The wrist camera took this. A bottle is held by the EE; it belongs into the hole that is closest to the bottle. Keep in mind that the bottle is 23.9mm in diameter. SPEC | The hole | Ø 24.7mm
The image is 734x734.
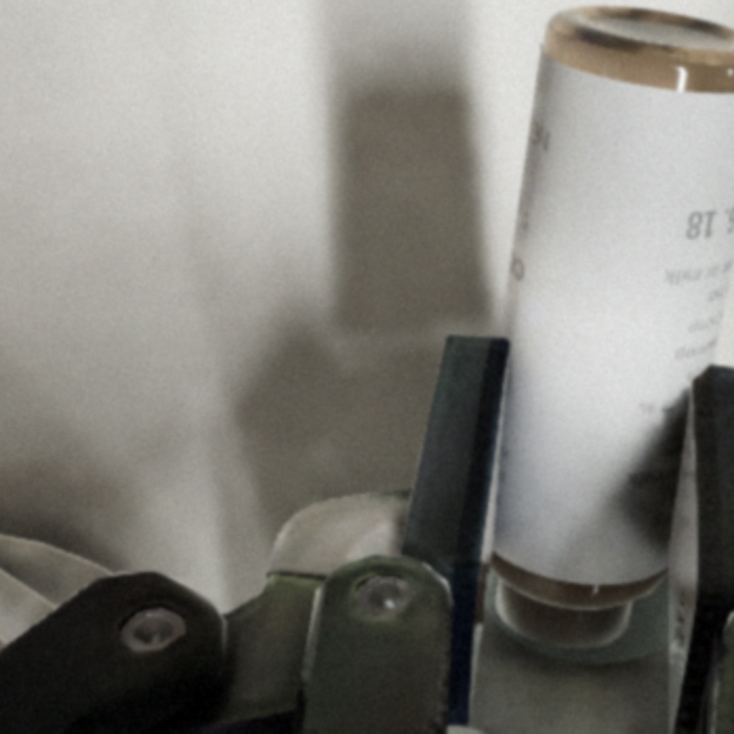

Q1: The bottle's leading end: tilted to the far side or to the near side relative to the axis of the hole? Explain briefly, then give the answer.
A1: If it were straight, the bottle would be seen about 53° from end-on
It's seen about 58° from end-on
Its tail end leans 58 - 53 = 5° to the far side, so its leading end points to the near side
=> Near side
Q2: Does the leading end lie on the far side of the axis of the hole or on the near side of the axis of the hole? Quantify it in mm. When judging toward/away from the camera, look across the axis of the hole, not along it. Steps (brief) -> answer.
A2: Leading end at (561, 609), hole at (584, 597)
Gap along the axis ≈ 1.9 mm
Pushed straight in, it lands at (560, 622)
Its miss has a component of 27.5 px to the near side
Scale that way ≈ 5.07 px/mm
Offset = 27.5 / 5.07 = 5.4 mm
=> Near side, 5.4 mm
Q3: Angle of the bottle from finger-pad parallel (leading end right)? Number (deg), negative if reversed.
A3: -3
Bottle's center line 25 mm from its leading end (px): (594, 420)
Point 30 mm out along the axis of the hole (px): (612, 384)
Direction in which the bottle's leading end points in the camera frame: [-0.14, 0.92, 0.36]
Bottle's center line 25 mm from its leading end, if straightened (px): (584, 429)
